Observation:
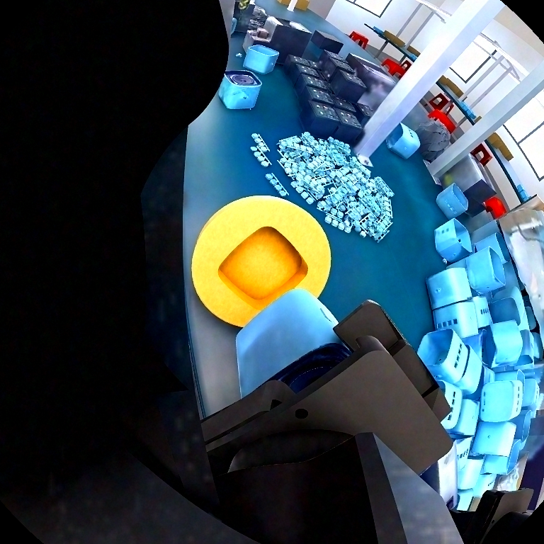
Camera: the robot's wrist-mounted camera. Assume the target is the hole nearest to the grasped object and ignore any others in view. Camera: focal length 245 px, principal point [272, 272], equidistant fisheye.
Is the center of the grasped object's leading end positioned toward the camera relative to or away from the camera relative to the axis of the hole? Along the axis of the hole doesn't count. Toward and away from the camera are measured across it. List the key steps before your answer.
Leading end at [291, 336], hole at [264, 271]
Gap along the axis ≈ 72.7 mm
Pushed straight in, it lands at [273, 292]
Its miss has a component of 23.3 px away from the camera
Scale that way ≈ 0.84 px/mm
Offset = 23.3 / 0.84 = 27.7 mm
Answer: Away

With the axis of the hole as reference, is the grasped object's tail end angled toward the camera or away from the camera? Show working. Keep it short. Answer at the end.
If it were straight, the grasped object would be seen about 43° from end-on
It's seen about 41° from end-on
Its tail end leans 43 - 41 = 2° toward the camera, so its leading end points away from the camera
Answer: Toward
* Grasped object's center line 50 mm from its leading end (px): [308, 381]
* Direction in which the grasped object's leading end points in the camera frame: [-0.17, -0.39, 0.90]
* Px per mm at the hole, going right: 1.0
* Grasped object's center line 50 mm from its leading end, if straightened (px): [310, 382]
